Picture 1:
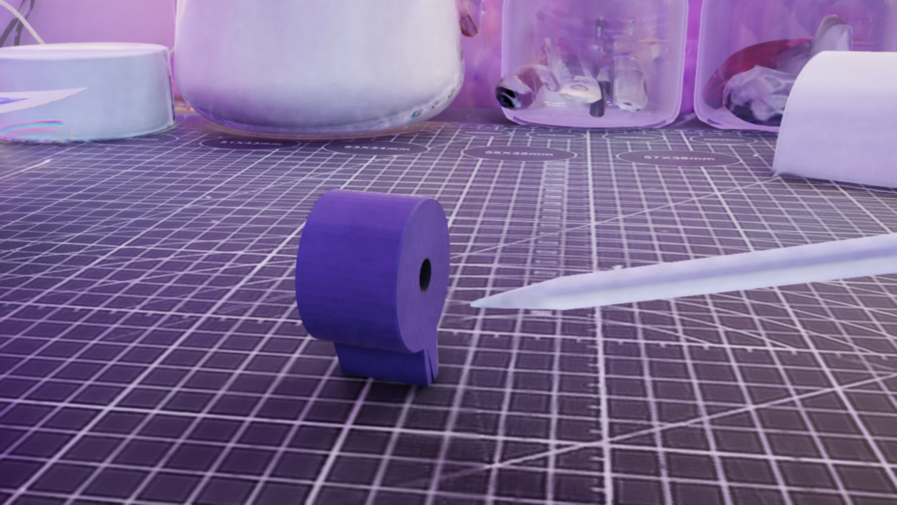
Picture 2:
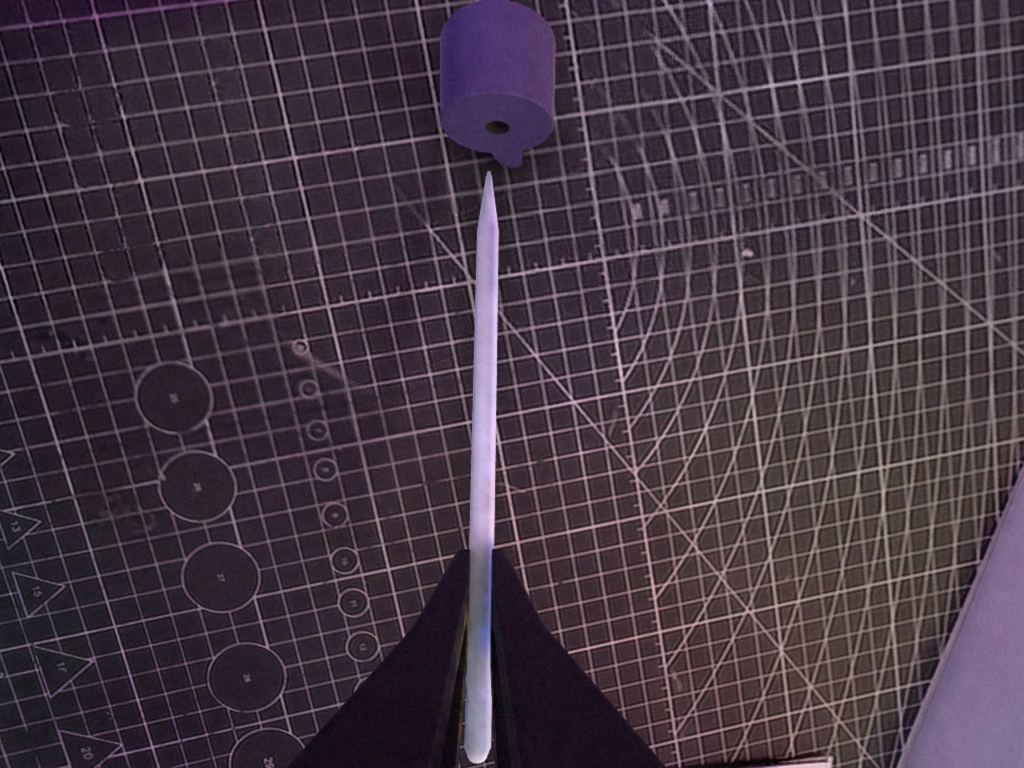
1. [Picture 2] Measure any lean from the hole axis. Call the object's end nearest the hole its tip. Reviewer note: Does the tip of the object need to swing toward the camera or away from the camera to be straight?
The tip needs to swing 14° toward the camera.
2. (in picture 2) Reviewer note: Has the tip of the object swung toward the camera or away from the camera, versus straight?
The tip has swung 14° away from the camera.
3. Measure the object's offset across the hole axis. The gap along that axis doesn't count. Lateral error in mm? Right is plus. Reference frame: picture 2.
-2.4 mm
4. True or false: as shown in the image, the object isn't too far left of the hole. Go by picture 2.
False
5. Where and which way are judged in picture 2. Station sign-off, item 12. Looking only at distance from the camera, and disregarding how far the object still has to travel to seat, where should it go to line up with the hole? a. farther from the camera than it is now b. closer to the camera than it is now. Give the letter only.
b
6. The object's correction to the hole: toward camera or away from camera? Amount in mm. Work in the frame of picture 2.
Toward camera, 4.1 mm.
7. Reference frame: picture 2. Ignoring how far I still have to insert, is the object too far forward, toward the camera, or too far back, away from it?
It's too far back.
